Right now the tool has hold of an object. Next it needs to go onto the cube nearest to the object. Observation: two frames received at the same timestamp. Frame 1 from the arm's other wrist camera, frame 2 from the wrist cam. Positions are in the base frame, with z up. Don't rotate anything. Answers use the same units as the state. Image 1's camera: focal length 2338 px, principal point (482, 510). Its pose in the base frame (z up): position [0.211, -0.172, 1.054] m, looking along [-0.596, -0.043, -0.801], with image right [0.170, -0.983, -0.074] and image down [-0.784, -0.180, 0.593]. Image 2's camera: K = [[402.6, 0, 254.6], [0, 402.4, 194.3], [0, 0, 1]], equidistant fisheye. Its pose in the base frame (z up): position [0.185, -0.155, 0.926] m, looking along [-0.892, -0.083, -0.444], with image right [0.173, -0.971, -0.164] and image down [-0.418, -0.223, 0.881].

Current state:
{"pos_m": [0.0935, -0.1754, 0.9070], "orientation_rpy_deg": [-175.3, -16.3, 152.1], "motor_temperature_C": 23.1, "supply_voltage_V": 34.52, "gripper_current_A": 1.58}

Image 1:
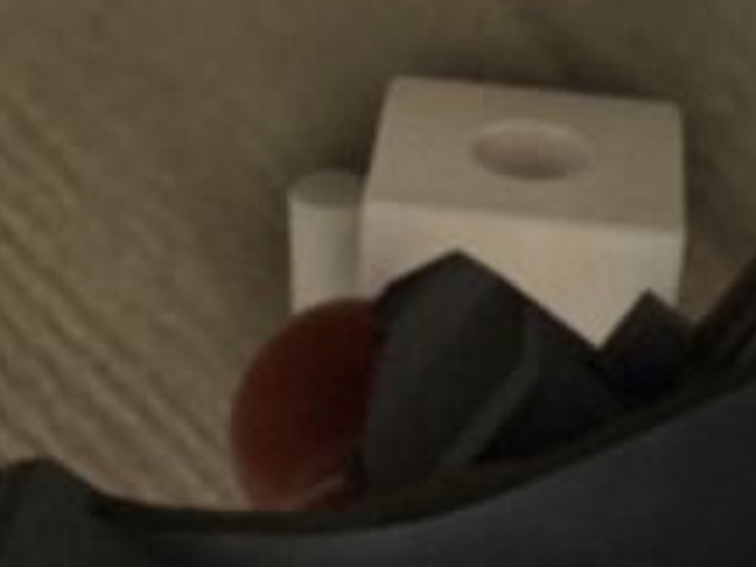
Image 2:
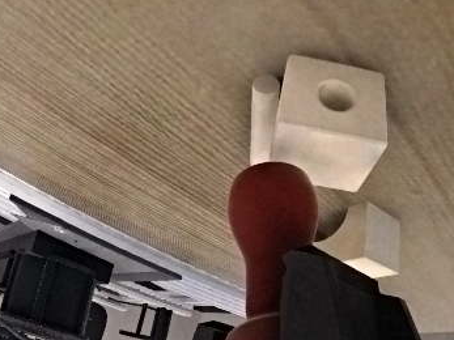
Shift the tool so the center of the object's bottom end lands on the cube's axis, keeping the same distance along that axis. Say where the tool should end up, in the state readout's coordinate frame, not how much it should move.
[0.0961, -0.1887, 0.9070]
